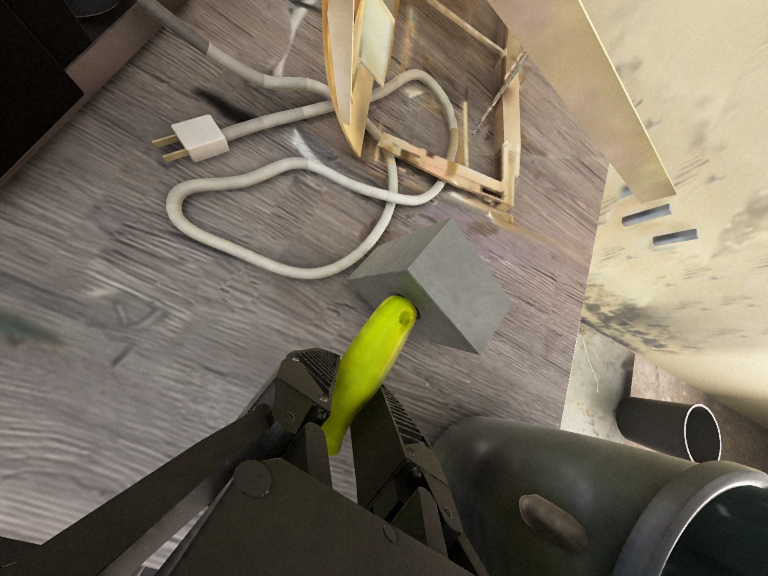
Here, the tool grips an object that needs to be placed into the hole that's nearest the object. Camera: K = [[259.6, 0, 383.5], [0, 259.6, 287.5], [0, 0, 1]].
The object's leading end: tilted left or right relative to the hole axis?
Left

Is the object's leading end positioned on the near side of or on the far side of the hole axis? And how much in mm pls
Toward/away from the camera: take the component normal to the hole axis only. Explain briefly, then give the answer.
Leading end at (405, 300), hole at (404, 305)
Gap along the axis ≈ 0.7 mm
Pushed straight in, it lands at (406, 300)
Its miss has a component of 6.1 px to the near side
Scale that way ≈ 0.54 px/mm
Offset = 6.1 / 0.54 = 11.3 mm
Answer: Near side, 11.3 mm

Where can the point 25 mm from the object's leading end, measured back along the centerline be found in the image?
(383, 335)

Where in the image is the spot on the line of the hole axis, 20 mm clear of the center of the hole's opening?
(385, 329)

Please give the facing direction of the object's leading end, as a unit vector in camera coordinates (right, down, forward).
[0.54, -0.79, 0.31]
